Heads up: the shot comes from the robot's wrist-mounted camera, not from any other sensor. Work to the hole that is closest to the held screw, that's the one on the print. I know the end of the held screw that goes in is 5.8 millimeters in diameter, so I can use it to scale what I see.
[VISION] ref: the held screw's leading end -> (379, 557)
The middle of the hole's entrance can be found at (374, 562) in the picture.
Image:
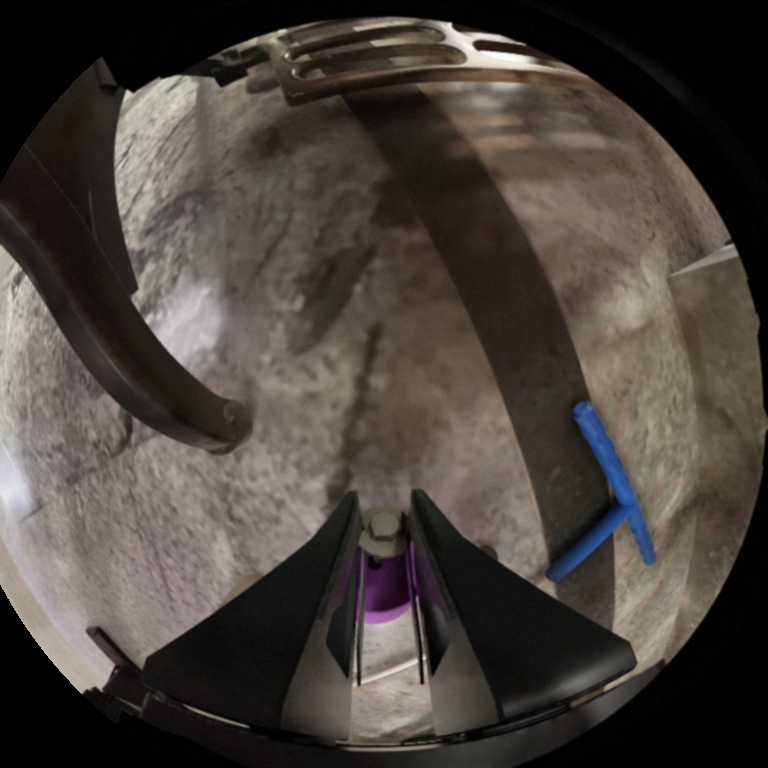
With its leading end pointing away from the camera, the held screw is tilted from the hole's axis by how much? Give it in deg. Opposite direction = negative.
-1
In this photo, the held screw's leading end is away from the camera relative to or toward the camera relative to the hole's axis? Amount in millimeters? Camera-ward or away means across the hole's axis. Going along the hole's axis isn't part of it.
Away, 1.7 mm
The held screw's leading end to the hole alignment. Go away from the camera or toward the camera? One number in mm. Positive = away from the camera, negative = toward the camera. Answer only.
-1.7
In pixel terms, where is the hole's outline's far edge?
(376, 554)
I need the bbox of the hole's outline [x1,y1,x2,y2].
[366, 554, 383, 569]
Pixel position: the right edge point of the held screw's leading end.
(387, 557)
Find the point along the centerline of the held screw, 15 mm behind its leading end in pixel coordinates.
(382, 540)
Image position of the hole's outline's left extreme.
(366, 560)
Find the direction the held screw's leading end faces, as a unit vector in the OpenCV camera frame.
[-0.07, 0.84, 0.54]
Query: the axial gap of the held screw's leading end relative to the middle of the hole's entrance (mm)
1.8 mm
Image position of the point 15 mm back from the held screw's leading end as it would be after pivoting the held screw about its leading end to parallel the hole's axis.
(382, 540)
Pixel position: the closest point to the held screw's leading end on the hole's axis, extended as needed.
(375, 560)
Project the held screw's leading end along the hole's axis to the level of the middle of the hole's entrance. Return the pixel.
(379, 558)
